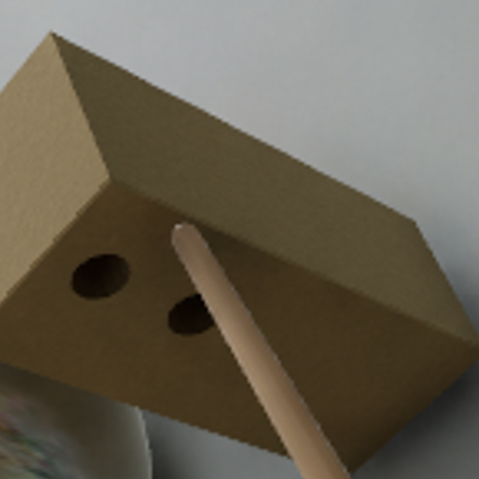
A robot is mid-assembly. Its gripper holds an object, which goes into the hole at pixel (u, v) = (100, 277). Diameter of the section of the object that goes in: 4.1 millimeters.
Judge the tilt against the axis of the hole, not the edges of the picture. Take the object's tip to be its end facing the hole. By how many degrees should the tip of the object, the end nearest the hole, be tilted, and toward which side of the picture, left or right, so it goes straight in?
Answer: 4.4° to the right
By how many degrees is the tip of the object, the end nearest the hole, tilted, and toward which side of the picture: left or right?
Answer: 4.4° to the left
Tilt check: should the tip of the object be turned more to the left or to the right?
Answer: right
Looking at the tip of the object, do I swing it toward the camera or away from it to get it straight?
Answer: Toward
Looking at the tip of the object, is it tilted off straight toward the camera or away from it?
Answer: Away
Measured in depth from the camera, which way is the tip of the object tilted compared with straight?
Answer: Away from the camera
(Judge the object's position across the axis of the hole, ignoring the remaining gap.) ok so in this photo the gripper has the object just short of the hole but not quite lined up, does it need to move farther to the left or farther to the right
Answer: farther to the left
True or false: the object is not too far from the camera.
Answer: True
